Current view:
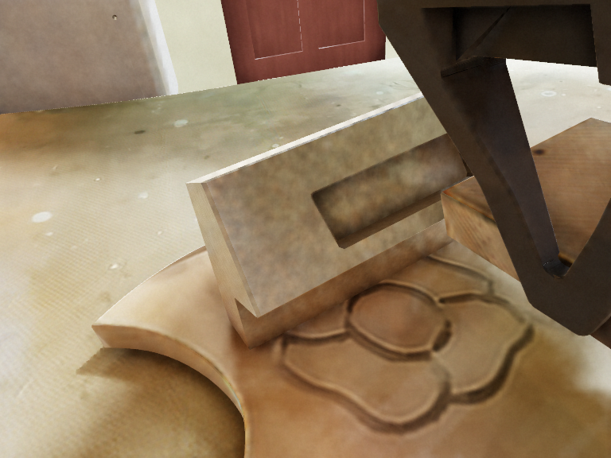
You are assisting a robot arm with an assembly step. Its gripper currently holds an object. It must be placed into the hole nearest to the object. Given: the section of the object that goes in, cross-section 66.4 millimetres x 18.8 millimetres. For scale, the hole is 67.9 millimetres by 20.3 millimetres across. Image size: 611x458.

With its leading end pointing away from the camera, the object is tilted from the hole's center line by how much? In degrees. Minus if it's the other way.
-7

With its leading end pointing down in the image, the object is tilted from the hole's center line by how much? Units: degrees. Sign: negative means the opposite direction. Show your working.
Leading end at (520, 174)
10 mm back along its center line: (549, 187)
If it were straight, that would be at (549, 173)
The difference has a component of 13.6 px down in the image
At about 3.43 px/mm, that's 13.6 / 3.43 = 4.0 mm
Its tail end leans asin(4.0 / 10) = 24° that way, so its leading end points up in the image
Answer: -24

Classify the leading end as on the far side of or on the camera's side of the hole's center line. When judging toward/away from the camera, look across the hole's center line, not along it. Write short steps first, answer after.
Leading end at (520, 174), hole at (408, 183)
Gap along the axis ≈ 18.5 mm
Pushed straight in, it lands at (475, 175)
Its miss has a component of 66.4 px away from the camera
Scale that way ≈ 2.33 px/mm
Offset = 66.4 / 2.33 = 28.5 mm
Answer: Far side

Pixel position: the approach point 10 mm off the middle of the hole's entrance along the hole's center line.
(429, 183)

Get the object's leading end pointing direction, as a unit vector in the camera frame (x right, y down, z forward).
[-0.49, -0.47, 0.74]
